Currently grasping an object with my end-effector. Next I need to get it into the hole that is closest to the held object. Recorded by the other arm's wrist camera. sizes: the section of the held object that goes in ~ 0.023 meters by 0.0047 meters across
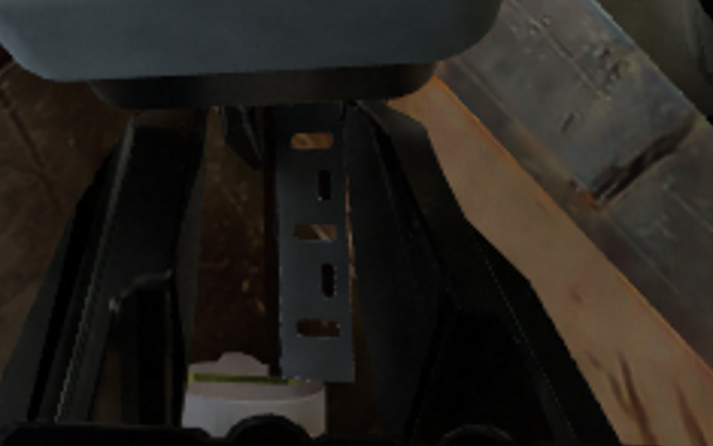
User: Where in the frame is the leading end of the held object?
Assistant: (310, 377)
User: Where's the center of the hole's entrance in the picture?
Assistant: (242, 379)
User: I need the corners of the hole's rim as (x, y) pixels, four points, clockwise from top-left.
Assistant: (193, 373), (289, 377), (293, 385), (192, 380)
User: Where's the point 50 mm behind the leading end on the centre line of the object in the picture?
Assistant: (304, 187)
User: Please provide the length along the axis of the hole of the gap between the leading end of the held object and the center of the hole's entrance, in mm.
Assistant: 2.7 mm
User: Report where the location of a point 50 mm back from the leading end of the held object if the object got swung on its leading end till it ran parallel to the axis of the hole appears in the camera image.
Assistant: (314, 188)
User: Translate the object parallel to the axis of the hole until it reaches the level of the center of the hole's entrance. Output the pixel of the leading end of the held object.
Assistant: (310, 388)
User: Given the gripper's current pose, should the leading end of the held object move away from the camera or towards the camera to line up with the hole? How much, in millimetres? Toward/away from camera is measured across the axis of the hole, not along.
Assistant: Hard to tell from this view: probably between 1.0 mm towards and 14.0 mm away. I'd look again from closer, or from another side.
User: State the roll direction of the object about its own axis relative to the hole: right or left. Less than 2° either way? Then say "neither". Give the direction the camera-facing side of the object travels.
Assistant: Left
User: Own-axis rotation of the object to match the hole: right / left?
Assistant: Right
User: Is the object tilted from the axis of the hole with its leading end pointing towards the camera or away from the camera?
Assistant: Away
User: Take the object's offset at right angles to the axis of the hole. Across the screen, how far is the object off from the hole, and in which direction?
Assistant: 18.5 mm to the right
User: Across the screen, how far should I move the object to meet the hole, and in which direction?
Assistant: 18.5 mm to the left
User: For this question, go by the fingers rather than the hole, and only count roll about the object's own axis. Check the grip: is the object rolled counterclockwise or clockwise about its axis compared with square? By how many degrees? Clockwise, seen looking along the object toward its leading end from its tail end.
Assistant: Clockwise, 5°
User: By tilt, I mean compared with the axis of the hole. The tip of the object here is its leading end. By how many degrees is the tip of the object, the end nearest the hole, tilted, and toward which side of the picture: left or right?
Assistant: 3° to the right
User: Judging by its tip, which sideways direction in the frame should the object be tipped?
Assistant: Left
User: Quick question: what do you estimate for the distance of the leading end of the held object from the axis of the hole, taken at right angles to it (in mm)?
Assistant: 19.2 mm
